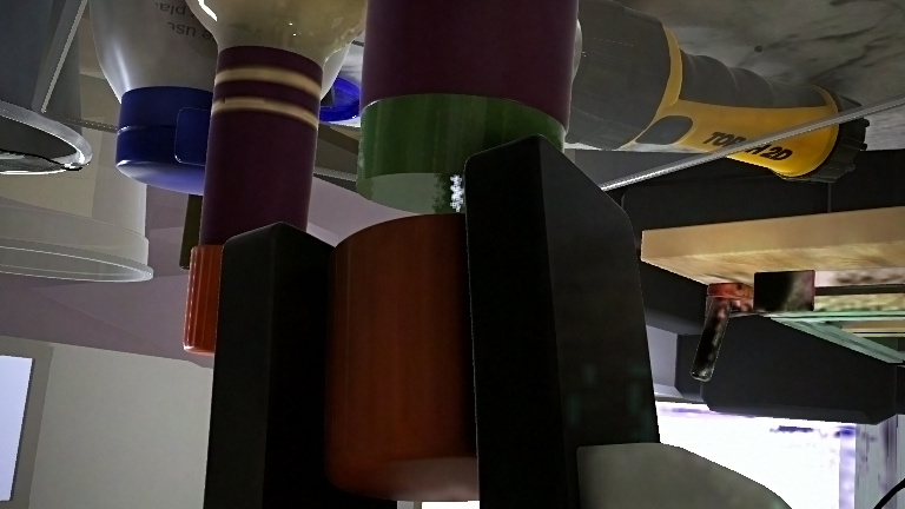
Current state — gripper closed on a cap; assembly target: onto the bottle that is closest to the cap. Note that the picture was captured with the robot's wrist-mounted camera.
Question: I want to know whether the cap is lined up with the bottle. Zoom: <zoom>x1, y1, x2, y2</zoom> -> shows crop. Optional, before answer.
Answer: <zoom>180, 59, 630, 509</zoom>
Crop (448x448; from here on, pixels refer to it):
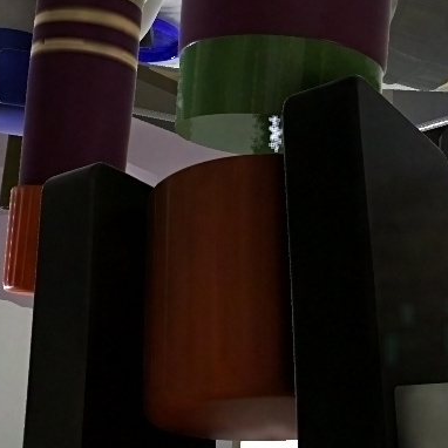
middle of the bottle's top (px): [275, 139]
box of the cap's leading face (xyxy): [146, 150, 383, 247]
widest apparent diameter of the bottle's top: 204 px
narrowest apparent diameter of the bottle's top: 45 px
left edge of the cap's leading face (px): [146, 205]
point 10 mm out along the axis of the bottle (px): [267, 237]
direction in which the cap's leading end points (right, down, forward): [-0.03, -0.91, 0.41]
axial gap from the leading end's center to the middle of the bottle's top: 6.4 mm
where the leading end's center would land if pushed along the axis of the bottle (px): [270, 142]
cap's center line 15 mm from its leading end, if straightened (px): [253, 353]

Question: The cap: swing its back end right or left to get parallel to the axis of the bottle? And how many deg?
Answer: 6° left

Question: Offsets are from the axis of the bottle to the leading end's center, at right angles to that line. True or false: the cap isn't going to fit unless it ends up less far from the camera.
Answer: True

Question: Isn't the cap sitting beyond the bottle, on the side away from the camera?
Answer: Yes

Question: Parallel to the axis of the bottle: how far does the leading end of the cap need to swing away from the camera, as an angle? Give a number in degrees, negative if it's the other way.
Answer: -15
